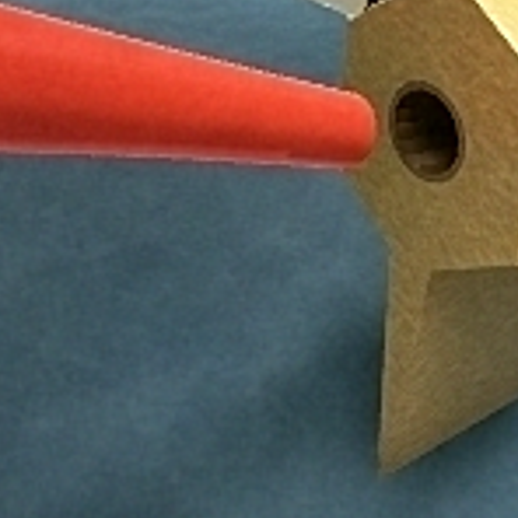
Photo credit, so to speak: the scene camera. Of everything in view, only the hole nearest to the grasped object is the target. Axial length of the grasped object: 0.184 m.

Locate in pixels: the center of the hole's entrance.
(424, 132)

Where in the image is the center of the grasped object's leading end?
(348, 131)

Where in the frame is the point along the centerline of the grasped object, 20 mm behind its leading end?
(178, 105)

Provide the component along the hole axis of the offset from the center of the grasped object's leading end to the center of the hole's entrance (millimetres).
11.7 mm

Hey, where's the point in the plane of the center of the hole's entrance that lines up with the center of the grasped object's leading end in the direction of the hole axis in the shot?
(428, 119)

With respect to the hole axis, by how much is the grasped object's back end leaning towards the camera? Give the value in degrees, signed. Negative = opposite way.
10

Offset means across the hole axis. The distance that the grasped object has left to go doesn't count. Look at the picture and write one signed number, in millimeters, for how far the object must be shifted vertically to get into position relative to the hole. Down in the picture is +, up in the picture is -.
+1.5 mm

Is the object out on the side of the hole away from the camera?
No

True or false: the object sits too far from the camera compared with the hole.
False
